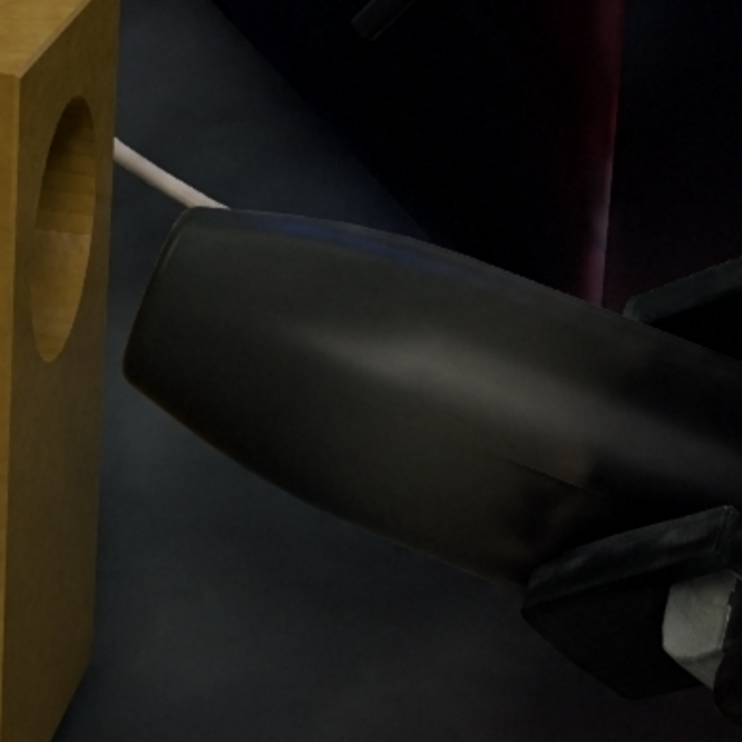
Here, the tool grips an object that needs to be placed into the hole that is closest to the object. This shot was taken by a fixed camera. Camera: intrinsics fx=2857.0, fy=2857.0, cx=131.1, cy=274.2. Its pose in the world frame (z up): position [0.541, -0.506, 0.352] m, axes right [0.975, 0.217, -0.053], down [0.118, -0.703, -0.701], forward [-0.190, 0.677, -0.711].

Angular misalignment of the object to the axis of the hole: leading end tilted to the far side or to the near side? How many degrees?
Near side, 6 degrees
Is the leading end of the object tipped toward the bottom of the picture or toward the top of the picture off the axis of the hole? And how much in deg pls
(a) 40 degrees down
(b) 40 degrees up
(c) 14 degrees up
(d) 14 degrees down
c
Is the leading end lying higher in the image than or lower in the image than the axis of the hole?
Lower
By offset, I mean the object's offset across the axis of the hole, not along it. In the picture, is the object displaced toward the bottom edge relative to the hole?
Yes
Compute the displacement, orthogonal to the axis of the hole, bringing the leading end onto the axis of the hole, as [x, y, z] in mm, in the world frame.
[0.0, 2.2, 7.5]
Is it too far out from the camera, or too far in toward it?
Too far out from the camera, 4 mm.
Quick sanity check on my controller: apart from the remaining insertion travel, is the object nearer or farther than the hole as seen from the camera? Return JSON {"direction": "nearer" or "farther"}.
{"direction": "farther"}
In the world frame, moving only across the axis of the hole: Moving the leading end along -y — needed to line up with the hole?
No
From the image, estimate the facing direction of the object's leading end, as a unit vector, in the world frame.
[-0.96, 0.11, 0.24]
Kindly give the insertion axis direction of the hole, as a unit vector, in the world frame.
[-1.00, 0.00, 0.00]
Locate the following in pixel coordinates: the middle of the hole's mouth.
[64, 228]
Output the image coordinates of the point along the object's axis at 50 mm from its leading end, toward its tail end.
[502, 427]
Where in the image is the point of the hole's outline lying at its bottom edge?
[48, 361]
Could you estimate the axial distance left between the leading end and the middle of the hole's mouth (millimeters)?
12 mm
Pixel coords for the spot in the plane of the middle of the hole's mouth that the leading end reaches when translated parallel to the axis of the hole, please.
[64, 279]
